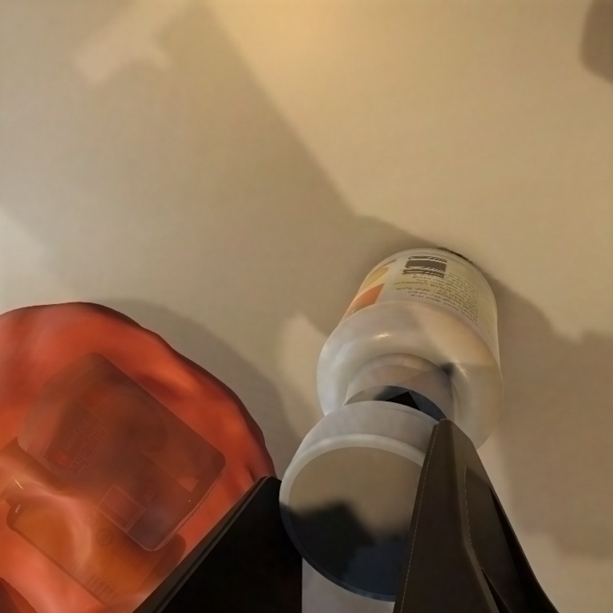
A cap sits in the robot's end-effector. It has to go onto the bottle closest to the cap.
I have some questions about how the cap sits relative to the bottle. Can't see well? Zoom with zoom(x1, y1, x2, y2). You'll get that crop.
zoom(200, 263, 550, 613)
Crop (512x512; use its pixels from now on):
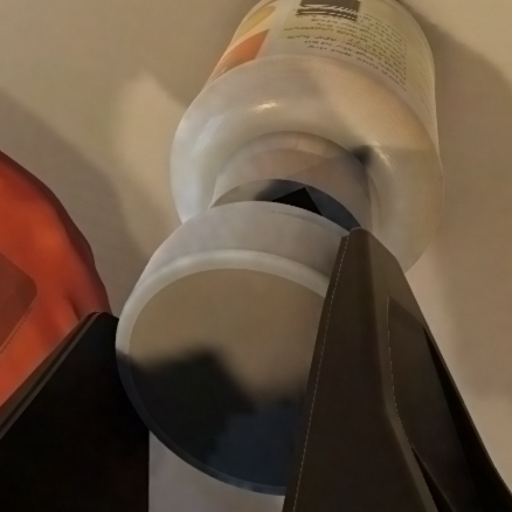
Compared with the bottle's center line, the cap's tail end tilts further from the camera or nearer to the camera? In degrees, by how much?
1 degree nearer
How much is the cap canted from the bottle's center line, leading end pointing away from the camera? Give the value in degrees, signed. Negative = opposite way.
+1
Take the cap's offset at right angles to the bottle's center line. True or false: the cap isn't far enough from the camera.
True
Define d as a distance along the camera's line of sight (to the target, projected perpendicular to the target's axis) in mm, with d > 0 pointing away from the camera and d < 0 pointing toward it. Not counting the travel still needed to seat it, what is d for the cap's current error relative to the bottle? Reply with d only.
-6.2
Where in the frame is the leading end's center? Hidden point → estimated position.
(271,315)
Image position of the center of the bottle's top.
(282,255)
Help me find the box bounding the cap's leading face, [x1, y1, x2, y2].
[149, 201, 404, 419]
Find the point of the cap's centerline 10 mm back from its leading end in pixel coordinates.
(258,360)
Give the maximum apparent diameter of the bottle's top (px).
177
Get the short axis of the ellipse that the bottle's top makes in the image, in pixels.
142
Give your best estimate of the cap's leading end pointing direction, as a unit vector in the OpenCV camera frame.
[0.30, -0.33, 0.89]
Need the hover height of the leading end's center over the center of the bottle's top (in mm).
24.1
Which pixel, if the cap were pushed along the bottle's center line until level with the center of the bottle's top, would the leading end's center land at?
(292,228)
